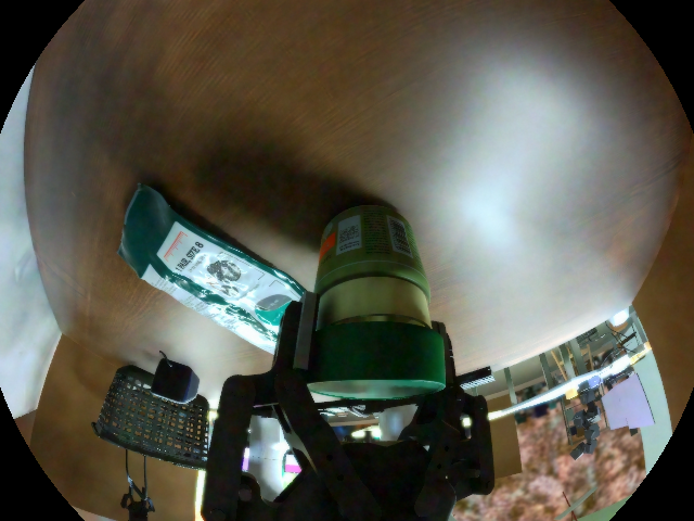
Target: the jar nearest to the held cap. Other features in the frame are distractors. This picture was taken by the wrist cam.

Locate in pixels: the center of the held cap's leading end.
(374, 348)
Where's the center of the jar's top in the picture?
(374, 343)
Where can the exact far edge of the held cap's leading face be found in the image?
(375, 364)
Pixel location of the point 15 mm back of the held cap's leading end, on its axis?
(374, 377)
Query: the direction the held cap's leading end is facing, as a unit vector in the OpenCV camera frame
[0.05, -0.79, 0.61]
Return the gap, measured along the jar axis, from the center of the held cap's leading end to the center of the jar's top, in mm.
4
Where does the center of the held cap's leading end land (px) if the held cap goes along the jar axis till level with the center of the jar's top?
(374, 340)
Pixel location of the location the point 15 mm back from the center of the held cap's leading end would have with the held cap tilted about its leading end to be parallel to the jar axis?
(375, 376)
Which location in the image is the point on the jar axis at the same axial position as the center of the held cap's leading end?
(374, 351)
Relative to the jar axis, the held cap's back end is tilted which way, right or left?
Left
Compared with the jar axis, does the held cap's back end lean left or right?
Left
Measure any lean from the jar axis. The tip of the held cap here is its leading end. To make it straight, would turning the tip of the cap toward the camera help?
No
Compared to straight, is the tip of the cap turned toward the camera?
Yes
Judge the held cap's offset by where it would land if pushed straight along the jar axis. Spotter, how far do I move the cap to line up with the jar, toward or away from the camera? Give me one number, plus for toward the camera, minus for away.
-4 mm
